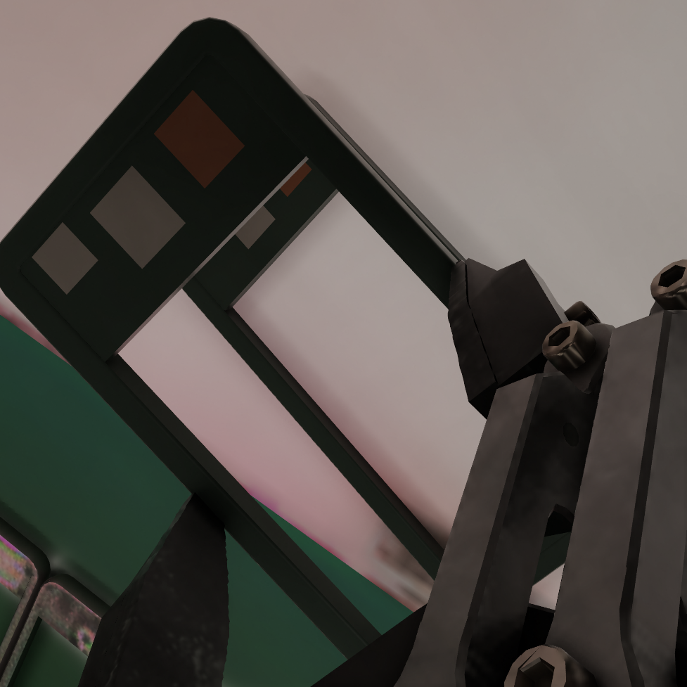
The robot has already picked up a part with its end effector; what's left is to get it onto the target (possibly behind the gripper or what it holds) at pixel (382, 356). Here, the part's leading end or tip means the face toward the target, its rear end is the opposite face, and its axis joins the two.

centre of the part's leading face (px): [363, 424]
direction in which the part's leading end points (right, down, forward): [0.20, -0.21, 0.96]
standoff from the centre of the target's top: 77 mm
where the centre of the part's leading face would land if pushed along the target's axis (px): [443, 359]
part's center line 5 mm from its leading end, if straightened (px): [355, 430]
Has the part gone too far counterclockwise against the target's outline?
No
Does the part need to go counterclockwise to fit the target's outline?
Yes
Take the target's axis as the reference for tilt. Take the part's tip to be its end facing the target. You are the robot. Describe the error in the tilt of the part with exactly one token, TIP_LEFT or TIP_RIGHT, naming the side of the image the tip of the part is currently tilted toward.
TIP_LEFT
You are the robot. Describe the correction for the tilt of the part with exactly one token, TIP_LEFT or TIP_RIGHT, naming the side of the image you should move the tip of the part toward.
TIP_RIGHT
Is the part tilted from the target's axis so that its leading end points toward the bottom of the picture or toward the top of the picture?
up
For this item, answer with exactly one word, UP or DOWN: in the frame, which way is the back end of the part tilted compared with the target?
DOWN
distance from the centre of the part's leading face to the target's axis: 19 mm
